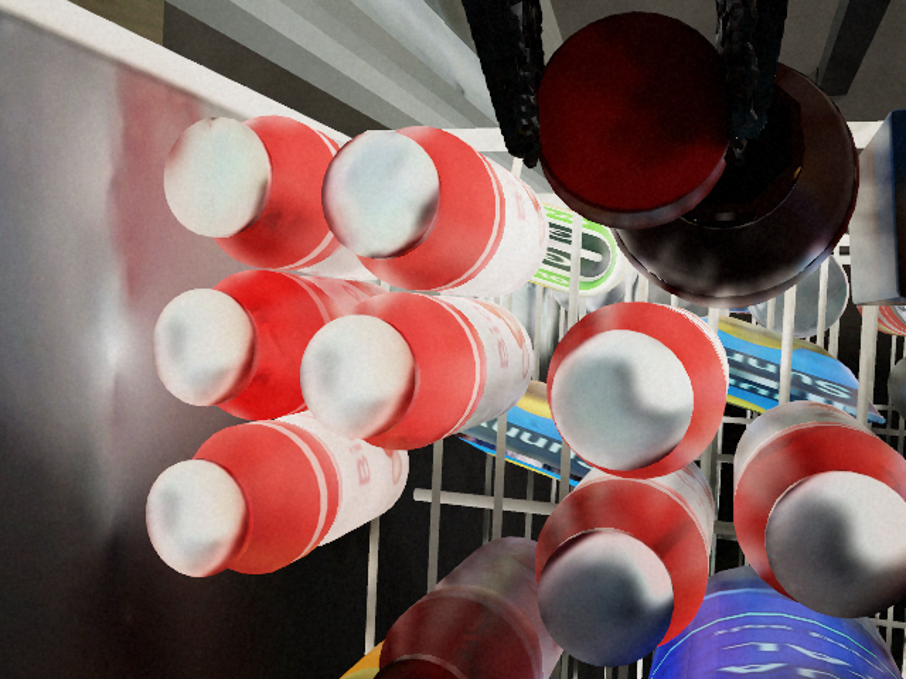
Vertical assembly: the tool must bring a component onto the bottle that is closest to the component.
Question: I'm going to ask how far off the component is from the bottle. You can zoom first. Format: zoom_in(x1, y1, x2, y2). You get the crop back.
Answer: zoom_in(356, 0, 906, 550)
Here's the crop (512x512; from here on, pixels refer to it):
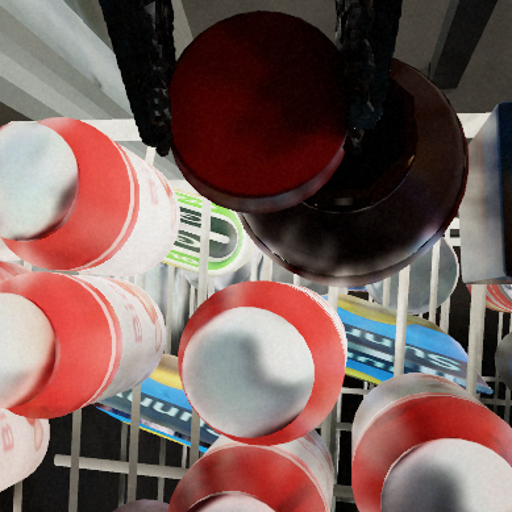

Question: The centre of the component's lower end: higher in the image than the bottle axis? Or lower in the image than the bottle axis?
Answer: Higher

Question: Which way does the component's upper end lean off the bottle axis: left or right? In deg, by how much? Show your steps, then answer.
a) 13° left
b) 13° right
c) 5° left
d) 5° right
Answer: Leading end at (257, 123)
10 mm back along its center line: (256, 112)
If it were straight, that would be at (251, 111)
The difference has a component of 5.4 px right
At about 6.32 px/mm, that's 5.4 / 6.32 = 0.9 mm
Its upper end leans asin(0.9 / 10) = 5° that way, so its leading end points left
Answer: d
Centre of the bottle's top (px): (343, 132)
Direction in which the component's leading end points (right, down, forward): [0.22, -0.04, 0.98]
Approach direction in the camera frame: [0.30, -0.02, 0.95]
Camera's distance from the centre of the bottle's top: 15.4 cm

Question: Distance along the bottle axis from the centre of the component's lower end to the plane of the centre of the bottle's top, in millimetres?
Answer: Hard to tell from nearly end-on: roughly 0 to 11 mm. A side view would settle it.
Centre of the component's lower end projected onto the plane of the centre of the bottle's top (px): (260, 128)
